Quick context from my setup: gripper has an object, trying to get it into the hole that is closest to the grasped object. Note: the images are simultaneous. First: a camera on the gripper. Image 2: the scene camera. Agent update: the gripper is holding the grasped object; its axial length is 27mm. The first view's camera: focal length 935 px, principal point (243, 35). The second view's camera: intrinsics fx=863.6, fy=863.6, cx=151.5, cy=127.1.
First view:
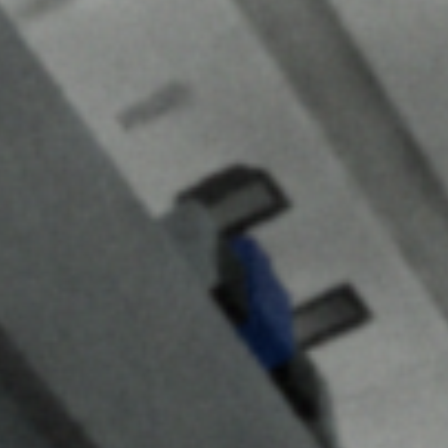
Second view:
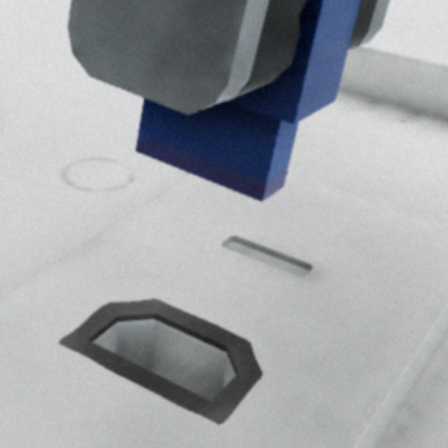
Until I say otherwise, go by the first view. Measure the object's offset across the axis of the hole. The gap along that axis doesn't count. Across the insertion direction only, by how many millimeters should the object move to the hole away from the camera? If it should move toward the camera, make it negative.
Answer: +4.3 mm

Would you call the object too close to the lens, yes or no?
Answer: Yes

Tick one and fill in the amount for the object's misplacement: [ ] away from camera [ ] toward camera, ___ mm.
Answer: Toward camera, 4.3 mm

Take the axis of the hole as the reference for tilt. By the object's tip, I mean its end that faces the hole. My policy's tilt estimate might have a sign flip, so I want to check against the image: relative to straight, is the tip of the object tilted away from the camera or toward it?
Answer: The tip is tilted away from the camera.
